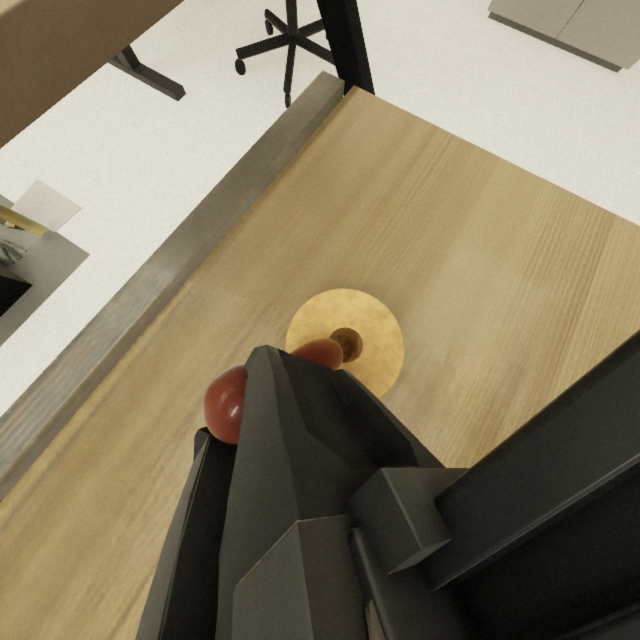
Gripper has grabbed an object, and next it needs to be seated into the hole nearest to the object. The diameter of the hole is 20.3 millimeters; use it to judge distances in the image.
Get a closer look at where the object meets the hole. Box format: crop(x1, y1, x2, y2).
crop(260, 300, 390, 430)
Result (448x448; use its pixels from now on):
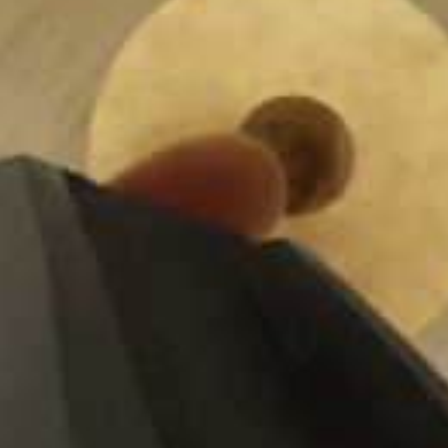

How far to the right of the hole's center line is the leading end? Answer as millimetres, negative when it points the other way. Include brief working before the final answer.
Leading end at (235, 186), hole at (294, 154)
Gap along the axis ≈ 10.0 mm
Pushed straight in, it lands at (232, 189)
Its miss has a component of 63.0 px to the left
Scale that way ≈ 5.98 px/mm
Offset = 63.0 / 5.98 = 10.5 mm
Answer: -10.5

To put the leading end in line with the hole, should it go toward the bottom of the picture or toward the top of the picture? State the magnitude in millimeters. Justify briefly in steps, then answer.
Leading end at (235, 186), hole at (294, 154)
Gap along the axis ≈ 10.0 mm
Pushed straight in, it lands at (232, 189)
Its miss has a component of 35.7 px toward the bottom of the picture
Scale that way ≈ 6.04 px/mm
Offset = 35.7 / 6.04 = 5.9 mm
Answer: up, 5.9 mm

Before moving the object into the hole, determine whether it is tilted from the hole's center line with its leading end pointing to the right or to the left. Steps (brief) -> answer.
Leading end at (235, 186)
10 mm back along its center line: (212, 199)
If it were straight, that would be at (240, 182)
The difference has a component of 27.8 px to the left
At about 7.17 px/mm, that's 27.8 / 7.17 = 3.9 mm
Its tail end leans asin(3.9 / 10) = 23° that way, so its leading end points to the right
Answer: right

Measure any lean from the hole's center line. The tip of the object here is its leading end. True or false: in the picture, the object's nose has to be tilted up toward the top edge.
False

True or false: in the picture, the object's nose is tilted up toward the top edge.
True

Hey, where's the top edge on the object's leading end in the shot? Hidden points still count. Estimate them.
(231, 131)

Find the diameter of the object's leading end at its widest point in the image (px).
111 px

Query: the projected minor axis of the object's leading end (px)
101 px

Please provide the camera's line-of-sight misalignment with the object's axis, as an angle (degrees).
22°

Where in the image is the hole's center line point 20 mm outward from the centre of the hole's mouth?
(314, 140)

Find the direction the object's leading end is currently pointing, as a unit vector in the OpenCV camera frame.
[0.37, -0.04, 0.93]

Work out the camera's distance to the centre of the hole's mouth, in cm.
12.4 cm
